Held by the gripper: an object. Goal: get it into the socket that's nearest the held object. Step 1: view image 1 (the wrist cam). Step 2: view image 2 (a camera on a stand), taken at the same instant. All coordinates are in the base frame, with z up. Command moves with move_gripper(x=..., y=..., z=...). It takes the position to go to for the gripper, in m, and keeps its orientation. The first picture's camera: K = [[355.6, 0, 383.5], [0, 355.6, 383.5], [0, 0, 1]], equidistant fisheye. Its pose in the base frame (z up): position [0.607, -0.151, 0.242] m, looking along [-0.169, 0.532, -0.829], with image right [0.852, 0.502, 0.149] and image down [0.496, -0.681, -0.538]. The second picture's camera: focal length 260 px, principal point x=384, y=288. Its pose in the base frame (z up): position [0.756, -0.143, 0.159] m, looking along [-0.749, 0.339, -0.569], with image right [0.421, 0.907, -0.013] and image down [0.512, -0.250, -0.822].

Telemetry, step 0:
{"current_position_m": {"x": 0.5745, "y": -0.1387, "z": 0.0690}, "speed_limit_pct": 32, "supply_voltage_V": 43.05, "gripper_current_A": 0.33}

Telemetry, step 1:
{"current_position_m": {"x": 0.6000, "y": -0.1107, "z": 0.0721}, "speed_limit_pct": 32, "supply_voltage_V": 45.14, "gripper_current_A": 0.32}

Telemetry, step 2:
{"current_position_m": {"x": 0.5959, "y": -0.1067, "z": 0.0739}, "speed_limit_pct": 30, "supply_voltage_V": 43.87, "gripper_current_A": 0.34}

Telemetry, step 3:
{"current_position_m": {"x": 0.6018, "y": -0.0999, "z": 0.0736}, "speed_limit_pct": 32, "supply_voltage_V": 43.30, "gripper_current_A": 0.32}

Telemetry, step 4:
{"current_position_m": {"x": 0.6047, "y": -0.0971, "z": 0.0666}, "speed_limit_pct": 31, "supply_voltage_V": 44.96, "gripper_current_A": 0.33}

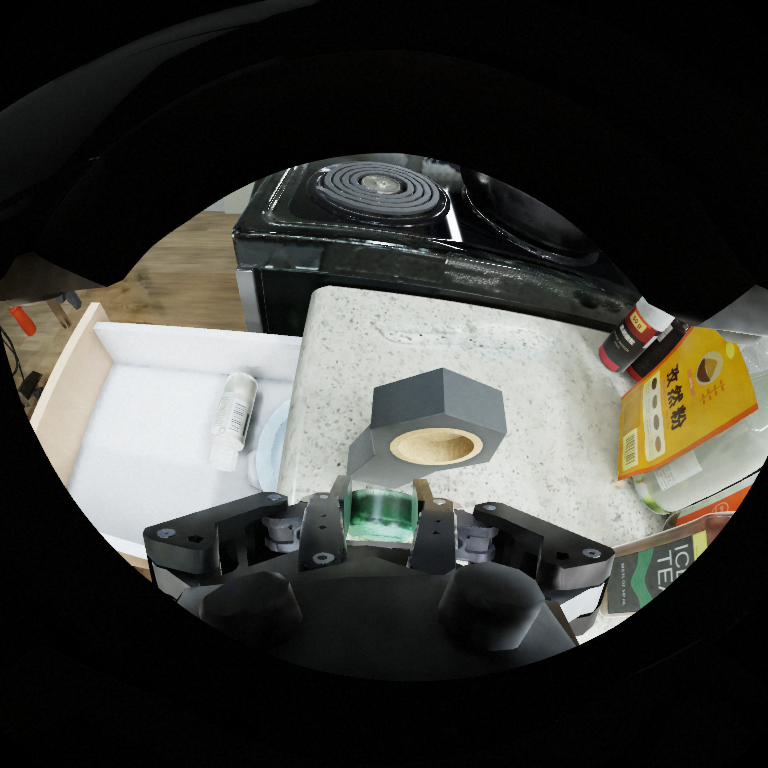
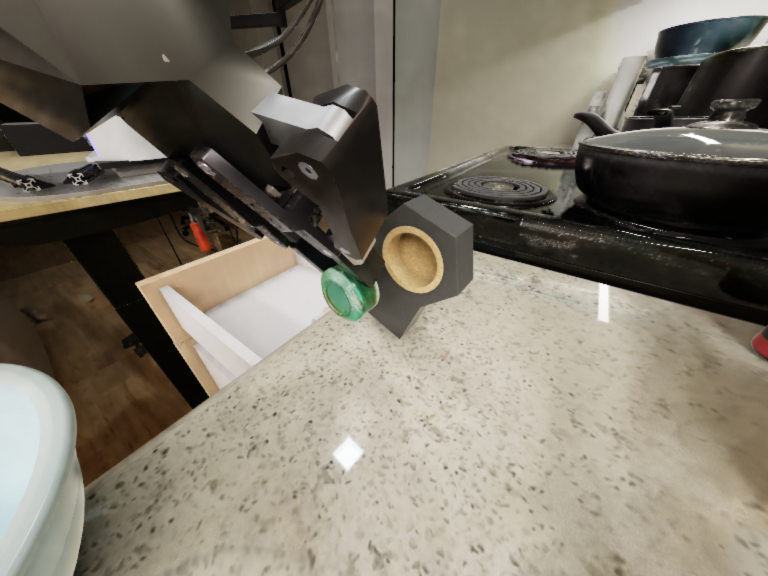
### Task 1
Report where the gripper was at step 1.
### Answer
{"x": 0.6000, "y": -0.1107, "z": 0.0721}
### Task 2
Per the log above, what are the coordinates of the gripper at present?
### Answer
{"x": 0.6047, "y": -0.0971, "z": 0.0666}
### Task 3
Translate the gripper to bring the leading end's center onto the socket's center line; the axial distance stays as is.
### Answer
move_gripper(x=0.6277, y=-0.0852, z=0.0821)
